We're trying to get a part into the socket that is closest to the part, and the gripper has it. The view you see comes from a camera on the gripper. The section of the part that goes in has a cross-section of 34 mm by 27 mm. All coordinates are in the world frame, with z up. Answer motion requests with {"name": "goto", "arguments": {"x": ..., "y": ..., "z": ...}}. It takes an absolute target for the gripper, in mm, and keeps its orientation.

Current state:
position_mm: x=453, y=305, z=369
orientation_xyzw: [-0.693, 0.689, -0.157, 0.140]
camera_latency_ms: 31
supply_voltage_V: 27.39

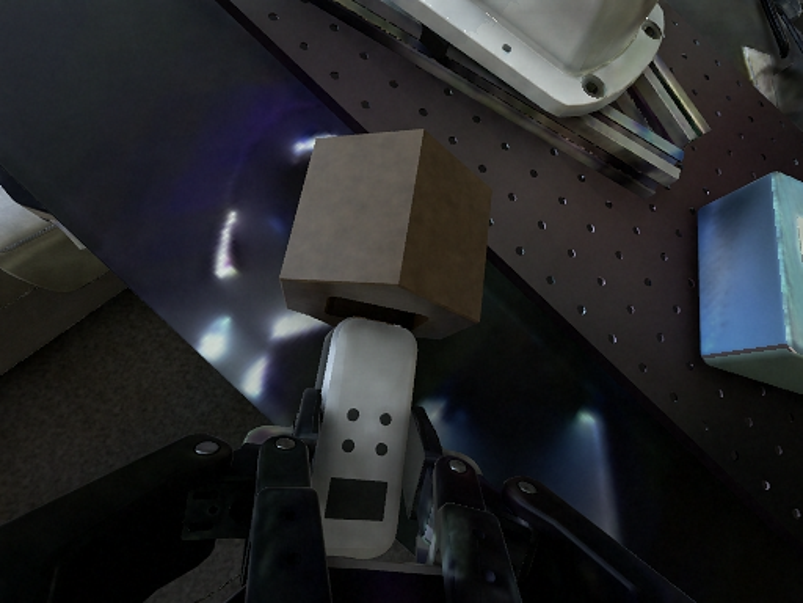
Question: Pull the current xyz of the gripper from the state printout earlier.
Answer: x=453, y=305, z=369
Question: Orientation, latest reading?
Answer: [-0.693, 0.689, -0.157, 0.140]
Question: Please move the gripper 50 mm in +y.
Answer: {"name": "goto", "arguments": {"x": 453, "y": 355, "z": 369}}
